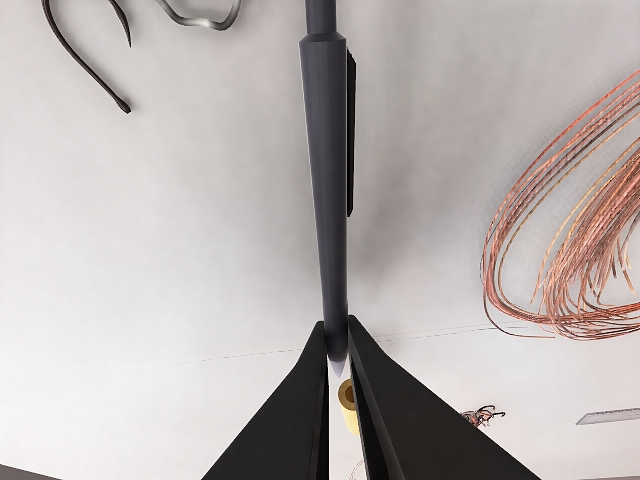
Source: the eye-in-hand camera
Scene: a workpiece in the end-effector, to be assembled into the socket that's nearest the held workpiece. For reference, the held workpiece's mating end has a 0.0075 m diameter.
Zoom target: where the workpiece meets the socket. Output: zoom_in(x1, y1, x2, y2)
zoom_in(280, 330, 380, 430)
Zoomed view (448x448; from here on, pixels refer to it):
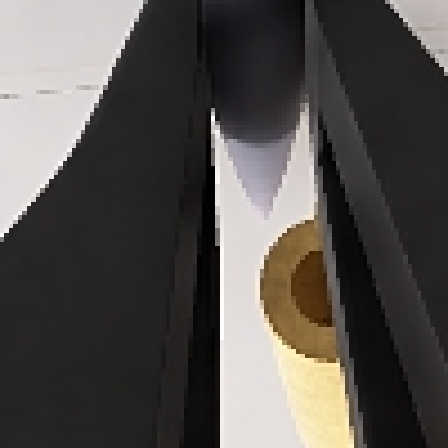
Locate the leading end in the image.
(262, 217)
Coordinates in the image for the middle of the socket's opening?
(327, 286)
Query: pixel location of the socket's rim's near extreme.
(336, 326)
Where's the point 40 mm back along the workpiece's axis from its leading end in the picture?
(256, 12)
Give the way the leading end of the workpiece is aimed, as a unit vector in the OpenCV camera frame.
[0.06, 0.77, 0.64]
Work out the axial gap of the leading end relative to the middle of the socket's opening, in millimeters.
14.8 mm
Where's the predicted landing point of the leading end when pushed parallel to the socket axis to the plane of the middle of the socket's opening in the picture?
(276, 271)
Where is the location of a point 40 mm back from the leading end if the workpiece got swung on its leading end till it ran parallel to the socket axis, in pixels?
(212, 21)
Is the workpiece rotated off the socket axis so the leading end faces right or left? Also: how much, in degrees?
Left, 6°
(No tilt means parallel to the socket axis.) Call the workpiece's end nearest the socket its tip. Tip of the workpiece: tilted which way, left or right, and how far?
6° to the left
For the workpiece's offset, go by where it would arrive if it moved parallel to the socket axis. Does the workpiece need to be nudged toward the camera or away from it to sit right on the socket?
Toward it
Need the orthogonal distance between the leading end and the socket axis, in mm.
5.9 mm
